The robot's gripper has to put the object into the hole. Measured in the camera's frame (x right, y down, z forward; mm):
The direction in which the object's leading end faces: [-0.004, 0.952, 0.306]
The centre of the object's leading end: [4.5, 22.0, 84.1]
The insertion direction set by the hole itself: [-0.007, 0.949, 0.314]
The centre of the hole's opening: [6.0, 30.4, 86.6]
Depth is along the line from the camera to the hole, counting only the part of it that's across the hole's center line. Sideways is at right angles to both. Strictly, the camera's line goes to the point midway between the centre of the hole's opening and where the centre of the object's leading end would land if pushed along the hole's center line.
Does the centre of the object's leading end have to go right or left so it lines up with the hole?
Right
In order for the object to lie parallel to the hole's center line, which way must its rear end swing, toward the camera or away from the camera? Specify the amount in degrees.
0 deg
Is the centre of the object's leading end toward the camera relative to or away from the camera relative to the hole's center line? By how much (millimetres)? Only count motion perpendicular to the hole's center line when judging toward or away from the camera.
0 mm
